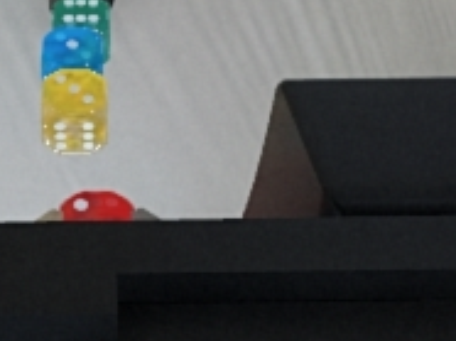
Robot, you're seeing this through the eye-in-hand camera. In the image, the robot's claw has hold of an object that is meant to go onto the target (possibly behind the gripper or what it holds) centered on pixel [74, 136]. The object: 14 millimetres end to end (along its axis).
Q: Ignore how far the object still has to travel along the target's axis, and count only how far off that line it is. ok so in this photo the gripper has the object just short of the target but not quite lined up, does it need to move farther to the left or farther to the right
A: farther to the left

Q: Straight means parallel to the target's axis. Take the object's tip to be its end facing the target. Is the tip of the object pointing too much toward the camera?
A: No

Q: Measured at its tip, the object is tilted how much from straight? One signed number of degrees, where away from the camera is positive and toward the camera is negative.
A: +4.1°

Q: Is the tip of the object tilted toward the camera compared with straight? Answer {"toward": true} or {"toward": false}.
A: {"toward": false}
